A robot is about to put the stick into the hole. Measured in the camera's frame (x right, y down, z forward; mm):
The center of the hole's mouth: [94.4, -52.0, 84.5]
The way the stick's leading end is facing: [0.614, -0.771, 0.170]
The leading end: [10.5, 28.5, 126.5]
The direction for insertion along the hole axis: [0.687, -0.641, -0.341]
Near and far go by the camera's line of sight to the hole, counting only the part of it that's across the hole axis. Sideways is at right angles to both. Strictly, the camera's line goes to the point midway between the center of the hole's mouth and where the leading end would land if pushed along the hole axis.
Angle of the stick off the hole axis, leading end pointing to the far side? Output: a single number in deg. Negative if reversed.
27.5
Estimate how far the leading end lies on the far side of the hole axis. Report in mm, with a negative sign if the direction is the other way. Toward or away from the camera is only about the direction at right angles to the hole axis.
0
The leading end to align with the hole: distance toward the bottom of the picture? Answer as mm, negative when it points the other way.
-2
